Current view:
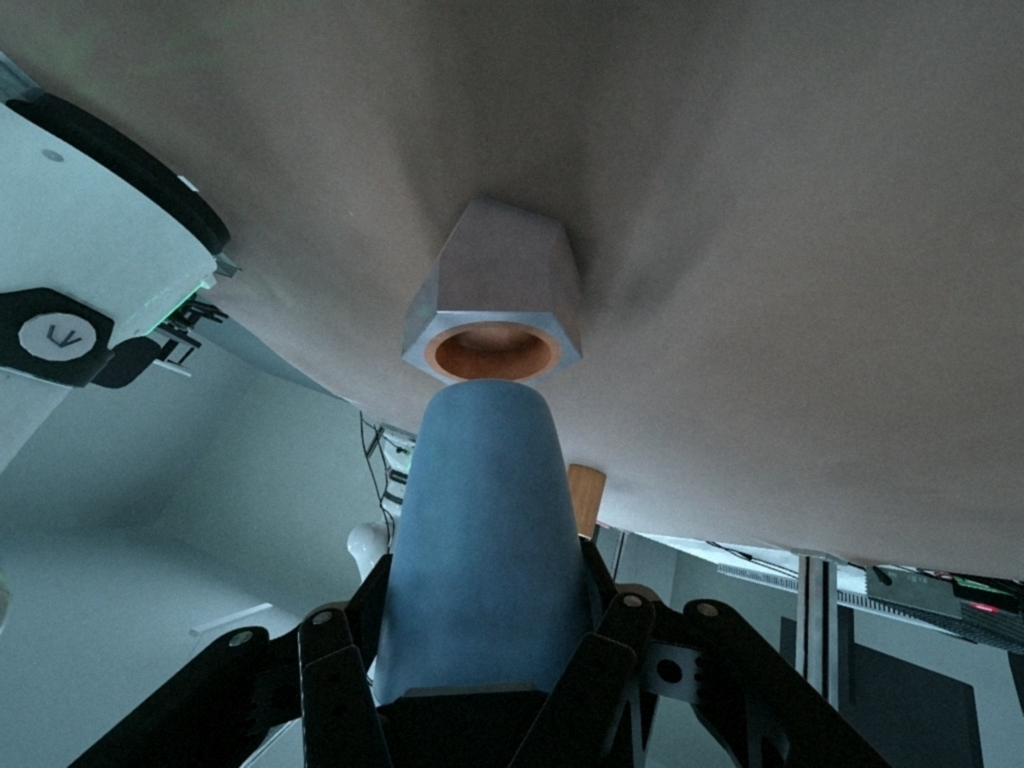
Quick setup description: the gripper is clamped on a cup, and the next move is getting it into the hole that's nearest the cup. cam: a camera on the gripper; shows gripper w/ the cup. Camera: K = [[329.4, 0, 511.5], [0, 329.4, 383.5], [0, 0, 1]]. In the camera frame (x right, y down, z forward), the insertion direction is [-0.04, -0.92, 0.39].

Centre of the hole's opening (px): [493, 359]
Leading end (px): [488, 396]
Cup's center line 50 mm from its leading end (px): [488, 505]
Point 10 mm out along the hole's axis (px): [494, 375]
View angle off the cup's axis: 69.0 deg
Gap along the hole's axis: 30 mm
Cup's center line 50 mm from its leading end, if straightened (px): [489, 505]
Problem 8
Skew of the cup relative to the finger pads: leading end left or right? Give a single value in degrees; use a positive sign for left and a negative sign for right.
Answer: -0.9
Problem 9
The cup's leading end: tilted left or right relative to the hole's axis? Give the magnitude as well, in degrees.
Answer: Right, 0.2 deg
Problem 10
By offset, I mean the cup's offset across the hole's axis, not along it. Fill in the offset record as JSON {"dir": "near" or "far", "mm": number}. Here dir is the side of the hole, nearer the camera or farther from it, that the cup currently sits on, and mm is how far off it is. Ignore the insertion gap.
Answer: {"dir": "near", "mm": 17}
